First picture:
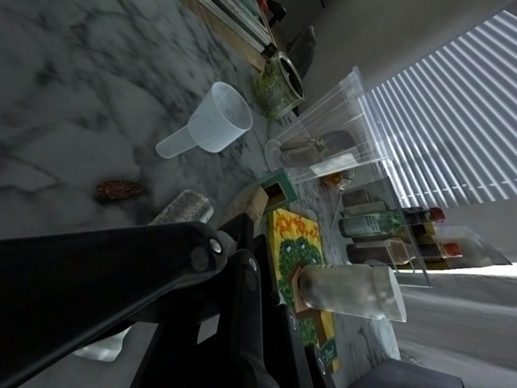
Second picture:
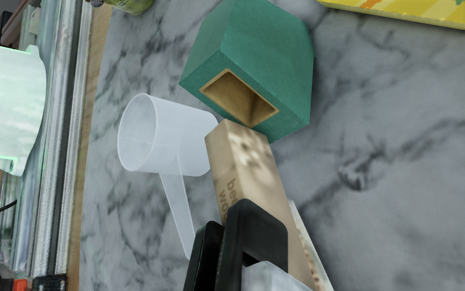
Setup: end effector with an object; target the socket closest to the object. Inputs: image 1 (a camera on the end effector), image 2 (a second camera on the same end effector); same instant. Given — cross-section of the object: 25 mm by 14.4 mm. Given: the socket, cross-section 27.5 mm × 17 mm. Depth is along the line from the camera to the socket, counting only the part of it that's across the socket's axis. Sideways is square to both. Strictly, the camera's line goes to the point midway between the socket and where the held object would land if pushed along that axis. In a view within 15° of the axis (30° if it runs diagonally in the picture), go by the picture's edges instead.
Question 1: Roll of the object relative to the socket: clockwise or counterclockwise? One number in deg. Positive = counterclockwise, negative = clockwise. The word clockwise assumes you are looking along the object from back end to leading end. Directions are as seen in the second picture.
1
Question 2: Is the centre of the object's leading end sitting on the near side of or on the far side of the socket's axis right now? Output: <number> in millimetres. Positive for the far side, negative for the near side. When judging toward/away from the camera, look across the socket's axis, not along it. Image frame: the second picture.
13.0
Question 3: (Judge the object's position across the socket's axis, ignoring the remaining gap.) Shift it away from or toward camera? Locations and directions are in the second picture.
Toward
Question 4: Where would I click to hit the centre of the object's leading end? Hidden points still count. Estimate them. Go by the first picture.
(252, 195)
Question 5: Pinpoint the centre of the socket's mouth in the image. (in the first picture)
(268, 197)
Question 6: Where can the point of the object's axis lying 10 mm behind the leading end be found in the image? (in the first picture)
(248, 202)
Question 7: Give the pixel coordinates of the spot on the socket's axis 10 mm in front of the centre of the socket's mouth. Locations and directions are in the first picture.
(267, 201)
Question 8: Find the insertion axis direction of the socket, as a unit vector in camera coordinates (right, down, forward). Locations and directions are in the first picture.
[0.14, -0.26, 0.95]
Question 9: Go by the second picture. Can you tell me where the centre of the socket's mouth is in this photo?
(239, 100)
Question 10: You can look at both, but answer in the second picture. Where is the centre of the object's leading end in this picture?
(235, 136)
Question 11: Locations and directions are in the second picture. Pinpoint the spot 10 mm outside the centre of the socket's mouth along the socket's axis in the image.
(235, 117)
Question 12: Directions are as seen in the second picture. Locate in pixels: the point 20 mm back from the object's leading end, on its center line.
(245, 174)
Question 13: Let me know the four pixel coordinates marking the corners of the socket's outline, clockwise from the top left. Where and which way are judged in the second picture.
(202, 91), (228, 70), (276, 110), (248, 126)
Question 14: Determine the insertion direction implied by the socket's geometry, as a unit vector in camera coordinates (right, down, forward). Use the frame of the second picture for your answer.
[0.17, -0.77, 0.61]
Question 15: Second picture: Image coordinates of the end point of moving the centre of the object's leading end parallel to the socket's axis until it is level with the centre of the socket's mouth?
(239, 121)
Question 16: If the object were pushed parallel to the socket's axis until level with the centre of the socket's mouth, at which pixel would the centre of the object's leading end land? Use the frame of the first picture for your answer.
(254, 192)
